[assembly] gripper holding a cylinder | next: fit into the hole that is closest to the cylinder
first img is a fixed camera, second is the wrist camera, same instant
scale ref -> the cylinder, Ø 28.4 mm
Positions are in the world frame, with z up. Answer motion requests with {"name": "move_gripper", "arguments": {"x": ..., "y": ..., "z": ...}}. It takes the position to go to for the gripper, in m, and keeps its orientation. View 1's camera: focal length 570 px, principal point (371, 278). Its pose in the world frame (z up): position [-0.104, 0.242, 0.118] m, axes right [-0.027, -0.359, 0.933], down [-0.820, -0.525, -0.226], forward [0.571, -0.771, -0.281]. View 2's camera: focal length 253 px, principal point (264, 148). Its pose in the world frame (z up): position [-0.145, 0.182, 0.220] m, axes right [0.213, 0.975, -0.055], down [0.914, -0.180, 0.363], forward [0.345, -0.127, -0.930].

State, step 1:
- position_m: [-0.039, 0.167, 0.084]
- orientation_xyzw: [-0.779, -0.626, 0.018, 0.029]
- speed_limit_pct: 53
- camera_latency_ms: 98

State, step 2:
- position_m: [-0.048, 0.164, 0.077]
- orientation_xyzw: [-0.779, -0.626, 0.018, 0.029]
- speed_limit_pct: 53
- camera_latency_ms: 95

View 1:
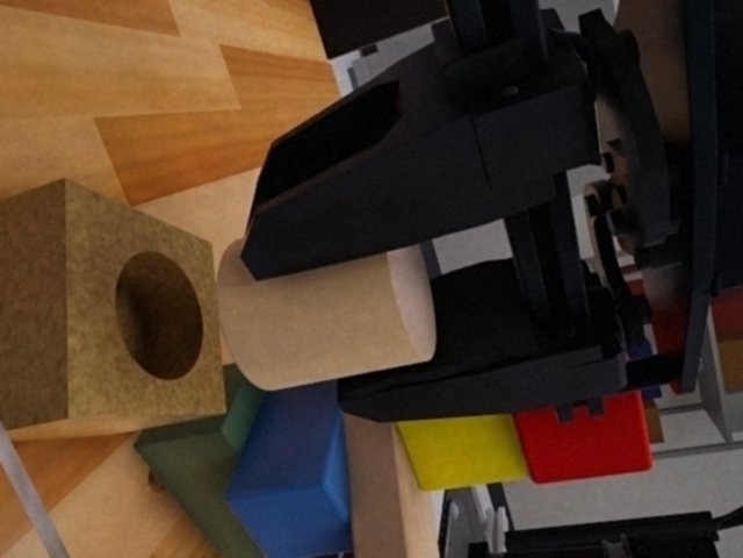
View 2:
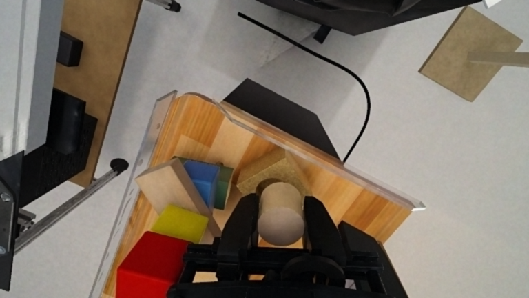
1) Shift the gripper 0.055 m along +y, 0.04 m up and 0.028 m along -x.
{"name": "move_gripper", "arguments": {"x": -0.076, "y": 0.219, "z": 0.117}}

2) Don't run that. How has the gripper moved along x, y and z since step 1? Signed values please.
[-0.009, -0.003, -0.007]
